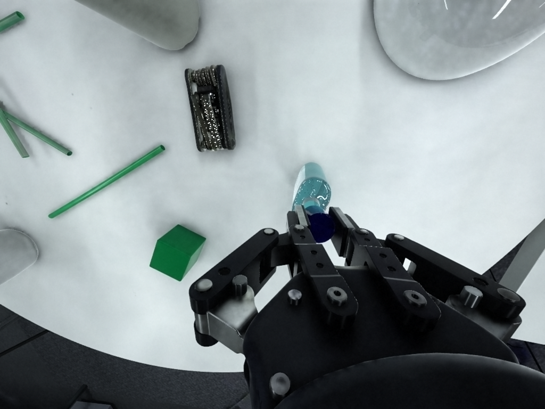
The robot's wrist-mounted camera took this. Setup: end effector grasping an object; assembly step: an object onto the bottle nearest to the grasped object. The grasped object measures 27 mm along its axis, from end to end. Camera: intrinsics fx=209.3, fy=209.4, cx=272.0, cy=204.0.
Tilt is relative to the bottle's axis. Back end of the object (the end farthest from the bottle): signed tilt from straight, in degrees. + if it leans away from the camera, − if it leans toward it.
-7°
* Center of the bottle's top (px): (310, 204)

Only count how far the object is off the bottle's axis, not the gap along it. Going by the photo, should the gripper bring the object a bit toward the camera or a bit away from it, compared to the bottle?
A bit toward the camera, 6.3 mm.

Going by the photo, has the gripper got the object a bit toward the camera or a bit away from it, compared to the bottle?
A bit away from the camera, 6.3 mm.
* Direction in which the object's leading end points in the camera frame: [0.03, -0.22, 0.98]
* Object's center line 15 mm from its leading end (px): (316, 223)
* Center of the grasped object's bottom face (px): (313, 218)

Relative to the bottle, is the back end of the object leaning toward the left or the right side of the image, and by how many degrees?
Toward the right side, 8 degrees

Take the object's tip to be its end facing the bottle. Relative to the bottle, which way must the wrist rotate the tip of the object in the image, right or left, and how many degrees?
Right, 8 degrees
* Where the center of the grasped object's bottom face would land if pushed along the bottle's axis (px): (312, 211)
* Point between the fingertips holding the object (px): (313, 217)
